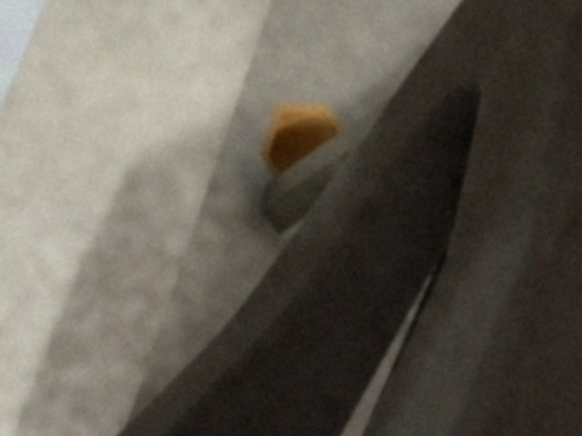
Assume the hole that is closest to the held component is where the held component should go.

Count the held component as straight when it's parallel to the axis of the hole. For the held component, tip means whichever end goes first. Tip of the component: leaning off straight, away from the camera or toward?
Toward
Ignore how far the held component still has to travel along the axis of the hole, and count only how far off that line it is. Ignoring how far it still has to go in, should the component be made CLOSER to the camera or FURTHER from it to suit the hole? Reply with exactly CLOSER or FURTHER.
FURTHER
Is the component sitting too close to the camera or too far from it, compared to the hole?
Too close
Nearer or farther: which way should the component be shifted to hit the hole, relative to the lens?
Farther
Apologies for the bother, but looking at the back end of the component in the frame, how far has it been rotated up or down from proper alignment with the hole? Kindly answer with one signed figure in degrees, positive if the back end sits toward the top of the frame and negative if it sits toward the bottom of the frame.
+9°
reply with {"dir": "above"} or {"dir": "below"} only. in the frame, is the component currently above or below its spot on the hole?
{"dir": "below"}
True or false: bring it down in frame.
False
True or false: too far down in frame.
True
